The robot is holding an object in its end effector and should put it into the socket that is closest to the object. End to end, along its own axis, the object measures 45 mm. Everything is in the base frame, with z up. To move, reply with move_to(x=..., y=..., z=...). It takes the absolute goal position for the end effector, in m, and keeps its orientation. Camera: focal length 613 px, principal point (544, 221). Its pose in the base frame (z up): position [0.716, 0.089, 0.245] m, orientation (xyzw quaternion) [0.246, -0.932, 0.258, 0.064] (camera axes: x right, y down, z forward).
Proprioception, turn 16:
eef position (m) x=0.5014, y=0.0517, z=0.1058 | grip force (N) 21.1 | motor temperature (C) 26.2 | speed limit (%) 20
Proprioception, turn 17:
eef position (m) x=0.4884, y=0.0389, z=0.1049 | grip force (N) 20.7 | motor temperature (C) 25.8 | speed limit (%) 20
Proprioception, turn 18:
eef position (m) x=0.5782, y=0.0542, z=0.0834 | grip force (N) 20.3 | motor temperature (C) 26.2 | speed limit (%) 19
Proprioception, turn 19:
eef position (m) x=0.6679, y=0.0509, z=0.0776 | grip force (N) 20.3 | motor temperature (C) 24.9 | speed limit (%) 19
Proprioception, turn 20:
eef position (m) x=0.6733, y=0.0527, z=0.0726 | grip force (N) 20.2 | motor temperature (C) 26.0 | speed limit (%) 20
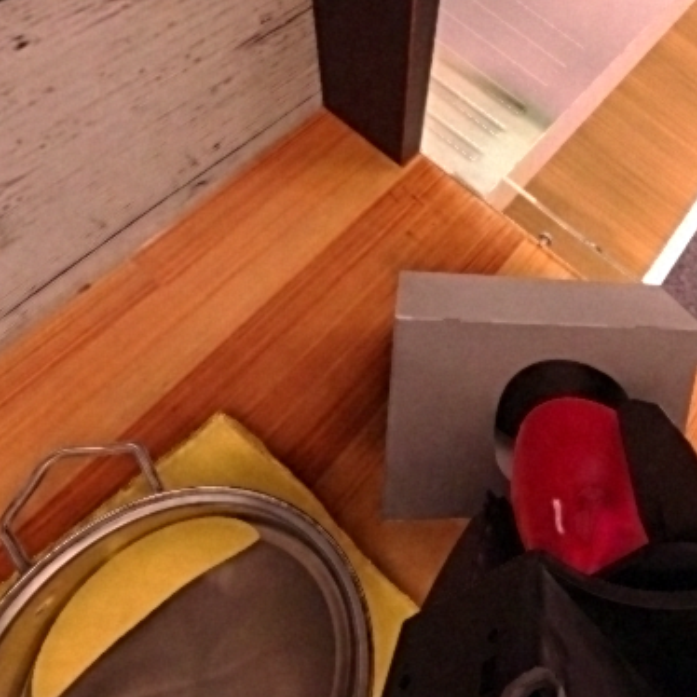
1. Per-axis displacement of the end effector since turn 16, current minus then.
x=0.1719, y=0.0010, z=-0.0332
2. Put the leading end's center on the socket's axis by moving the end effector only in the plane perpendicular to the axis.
move_to(x=0.6783, y=0.0512, z=0.0757)
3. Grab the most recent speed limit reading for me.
20%
